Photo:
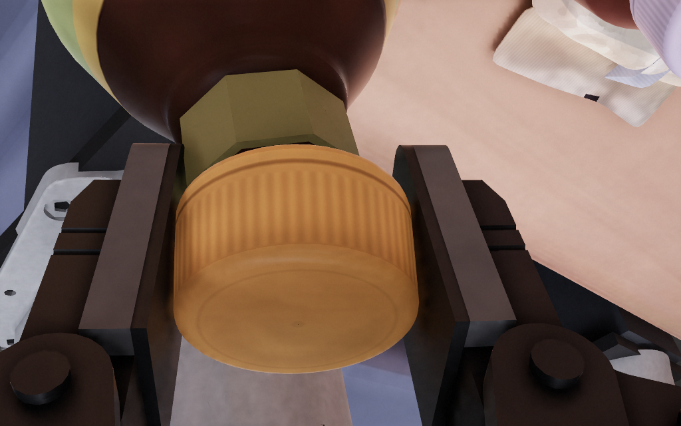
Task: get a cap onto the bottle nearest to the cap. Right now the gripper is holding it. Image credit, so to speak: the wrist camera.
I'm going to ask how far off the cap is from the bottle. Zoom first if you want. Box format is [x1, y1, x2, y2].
[110, 40, 490, 420]
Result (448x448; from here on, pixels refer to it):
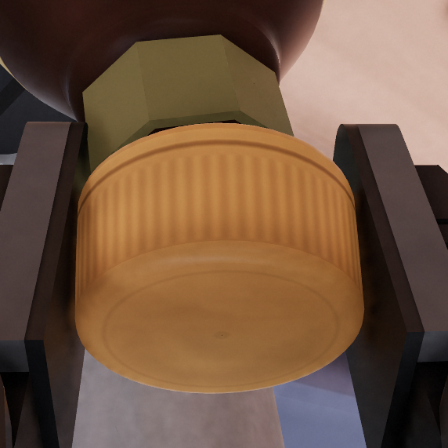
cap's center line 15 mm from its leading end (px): (220, 324)
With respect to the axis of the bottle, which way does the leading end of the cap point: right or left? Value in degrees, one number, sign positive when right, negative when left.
+8
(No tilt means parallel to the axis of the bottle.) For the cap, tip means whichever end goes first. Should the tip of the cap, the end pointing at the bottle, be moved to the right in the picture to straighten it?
No
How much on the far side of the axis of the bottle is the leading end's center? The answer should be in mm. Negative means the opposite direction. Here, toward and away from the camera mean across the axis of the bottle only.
-2.3
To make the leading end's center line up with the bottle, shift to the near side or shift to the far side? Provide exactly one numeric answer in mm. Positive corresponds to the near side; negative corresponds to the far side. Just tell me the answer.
-2.3
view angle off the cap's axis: 53°
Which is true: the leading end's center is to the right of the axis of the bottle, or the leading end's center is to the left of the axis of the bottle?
right
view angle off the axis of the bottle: 51°
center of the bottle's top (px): (196, 185)
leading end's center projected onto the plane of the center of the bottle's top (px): (208, 171)
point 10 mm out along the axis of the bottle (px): (210, 252)
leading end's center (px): (217, 211)
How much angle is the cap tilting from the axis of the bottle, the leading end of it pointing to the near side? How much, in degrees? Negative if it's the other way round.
-1
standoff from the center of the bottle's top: 6.1 mm
